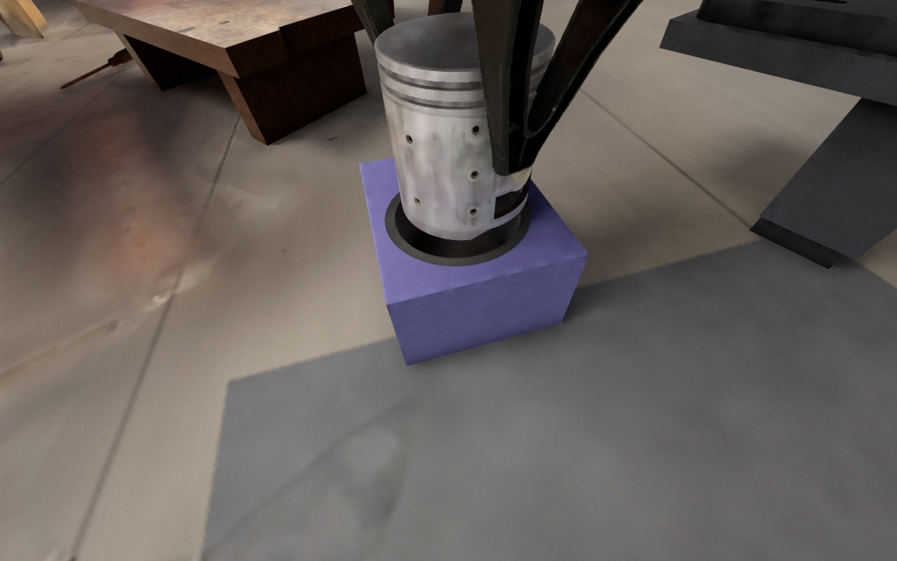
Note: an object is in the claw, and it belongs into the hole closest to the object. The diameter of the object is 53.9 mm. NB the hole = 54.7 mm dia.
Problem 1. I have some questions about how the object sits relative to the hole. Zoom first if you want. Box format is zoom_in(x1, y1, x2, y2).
zoom_in(310, 0, 690, 380)
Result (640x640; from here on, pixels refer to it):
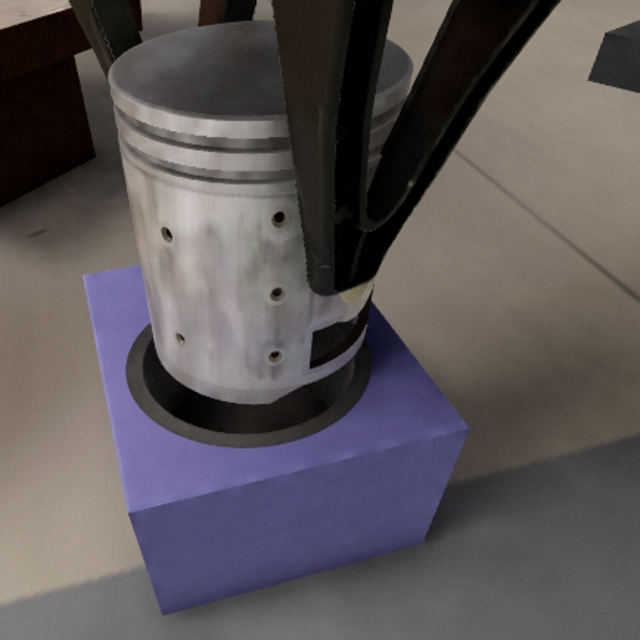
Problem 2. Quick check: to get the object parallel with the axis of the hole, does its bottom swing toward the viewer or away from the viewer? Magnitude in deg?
0 degrees
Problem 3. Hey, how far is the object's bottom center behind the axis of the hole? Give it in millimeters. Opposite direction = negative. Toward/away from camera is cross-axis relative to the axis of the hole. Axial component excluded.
5
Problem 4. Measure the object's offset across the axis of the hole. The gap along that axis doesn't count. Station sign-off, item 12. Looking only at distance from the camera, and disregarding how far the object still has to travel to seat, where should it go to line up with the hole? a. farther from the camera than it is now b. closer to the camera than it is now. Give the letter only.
b
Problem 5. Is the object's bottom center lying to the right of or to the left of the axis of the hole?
right
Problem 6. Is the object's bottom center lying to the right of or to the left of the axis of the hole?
right
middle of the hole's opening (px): (247, 356)
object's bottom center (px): (258, 331)
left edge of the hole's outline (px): (142, 360)
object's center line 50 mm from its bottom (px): (258, 115)
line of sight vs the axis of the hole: 51 degrees
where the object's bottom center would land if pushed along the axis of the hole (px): (258, 343)
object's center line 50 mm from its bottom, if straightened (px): (255, 115)
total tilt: 1 degree
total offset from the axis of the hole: 6 mm
